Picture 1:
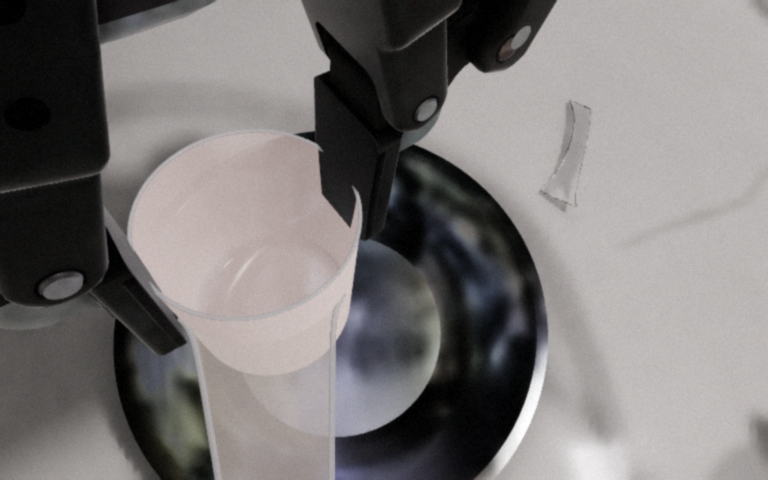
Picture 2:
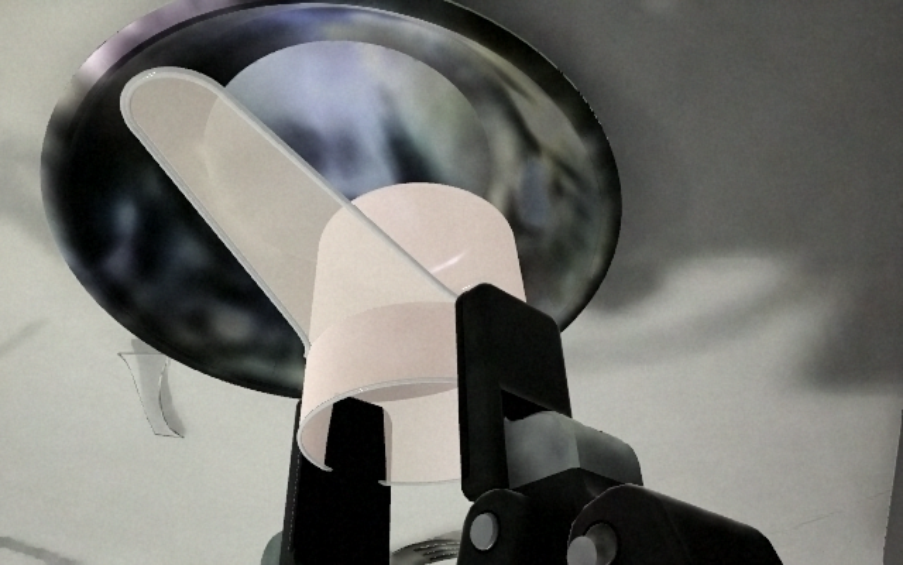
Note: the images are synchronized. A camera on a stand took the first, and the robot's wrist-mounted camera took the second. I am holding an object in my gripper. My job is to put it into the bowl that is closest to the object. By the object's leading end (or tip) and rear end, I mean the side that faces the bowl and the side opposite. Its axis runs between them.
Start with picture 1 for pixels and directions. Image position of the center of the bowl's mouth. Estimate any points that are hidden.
[338, 304]

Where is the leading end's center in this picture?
[275, 303]

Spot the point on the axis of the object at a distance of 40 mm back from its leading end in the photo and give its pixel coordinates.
[254, 232]

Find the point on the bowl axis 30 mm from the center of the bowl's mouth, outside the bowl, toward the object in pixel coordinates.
[337, 271]

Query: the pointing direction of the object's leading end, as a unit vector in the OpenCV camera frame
[-0.08, 0.51, 0.86]

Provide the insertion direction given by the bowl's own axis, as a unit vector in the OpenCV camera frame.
[-0.07, 0.41, 0.91]

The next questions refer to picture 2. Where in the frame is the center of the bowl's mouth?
[342, 248]

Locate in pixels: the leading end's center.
[417, 243]

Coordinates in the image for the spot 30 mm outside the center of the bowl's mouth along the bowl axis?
[333, 349]

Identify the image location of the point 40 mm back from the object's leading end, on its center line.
[423, 402]

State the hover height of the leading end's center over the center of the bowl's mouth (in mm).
4.5 mm

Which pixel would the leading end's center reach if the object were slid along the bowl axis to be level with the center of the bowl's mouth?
[417, 230]

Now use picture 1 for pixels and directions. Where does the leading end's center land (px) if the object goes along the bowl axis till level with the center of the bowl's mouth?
[277, 307]

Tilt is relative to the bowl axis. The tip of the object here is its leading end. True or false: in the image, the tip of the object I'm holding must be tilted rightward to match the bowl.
True

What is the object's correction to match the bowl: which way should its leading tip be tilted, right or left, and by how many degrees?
Right, 2 degrees

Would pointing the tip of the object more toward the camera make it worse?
Yes

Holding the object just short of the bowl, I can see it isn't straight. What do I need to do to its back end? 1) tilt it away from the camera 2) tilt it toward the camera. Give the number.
2
